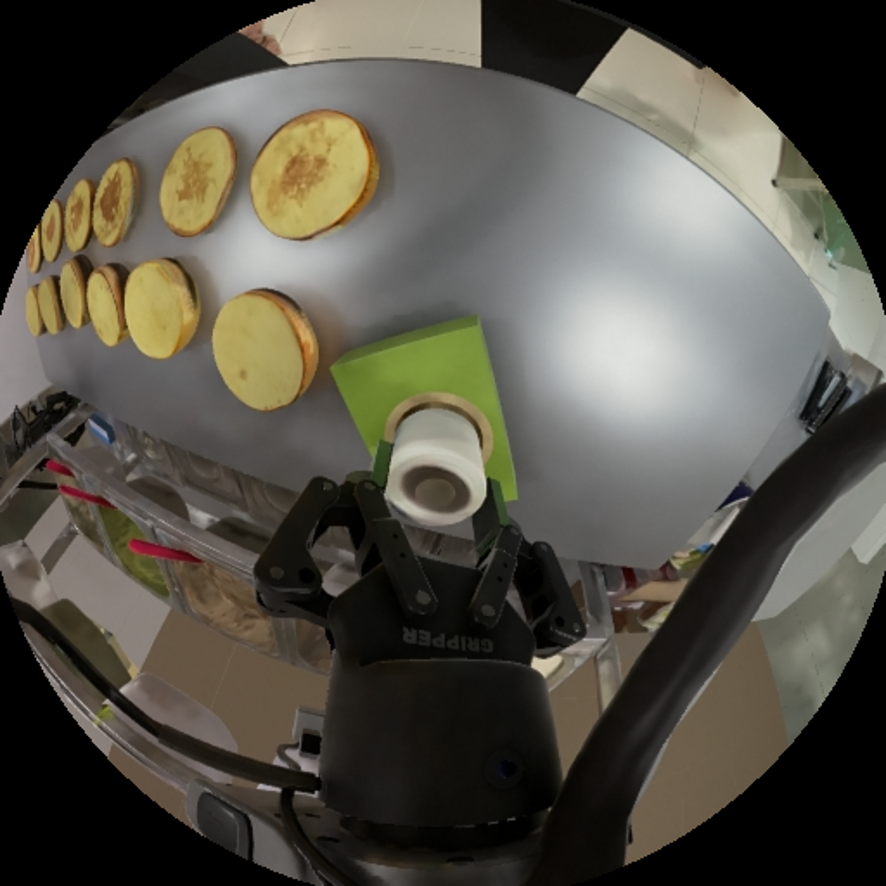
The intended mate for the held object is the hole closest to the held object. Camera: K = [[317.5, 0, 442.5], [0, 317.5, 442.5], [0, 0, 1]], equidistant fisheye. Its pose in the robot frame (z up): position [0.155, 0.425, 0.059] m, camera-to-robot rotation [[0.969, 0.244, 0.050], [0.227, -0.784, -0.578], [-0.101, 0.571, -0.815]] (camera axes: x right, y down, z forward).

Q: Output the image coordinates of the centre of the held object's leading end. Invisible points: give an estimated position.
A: (435, 445)
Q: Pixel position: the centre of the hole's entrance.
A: (438, 441)
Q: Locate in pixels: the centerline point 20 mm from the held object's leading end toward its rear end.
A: (435, 463)
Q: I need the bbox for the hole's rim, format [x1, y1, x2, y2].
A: [394, 401, 482, 475]
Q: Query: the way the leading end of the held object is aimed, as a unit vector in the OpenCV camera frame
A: [-0.01, -0.57, 0.82]
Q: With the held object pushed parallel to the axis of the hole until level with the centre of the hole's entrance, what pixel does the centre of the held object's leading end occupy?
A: (437, 440)
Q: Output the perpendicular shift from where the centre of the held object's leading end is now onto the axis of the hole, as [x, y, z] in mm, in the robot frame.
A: [1.0, -0.9, 0.0]
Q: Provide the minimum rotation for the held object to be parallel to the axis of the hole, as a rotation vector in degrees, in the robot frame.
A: [2, -6, 0]
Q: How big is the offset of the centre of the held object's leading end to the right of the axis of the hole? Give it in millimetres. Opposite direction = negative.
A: -0.9
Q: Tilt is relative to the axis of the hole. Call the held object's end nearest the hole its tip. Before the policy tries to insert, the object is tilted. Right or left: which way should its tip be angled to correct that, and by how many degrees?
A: Right, 6 degrees
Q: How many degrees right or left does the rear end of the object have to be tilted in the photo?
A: 6° left.
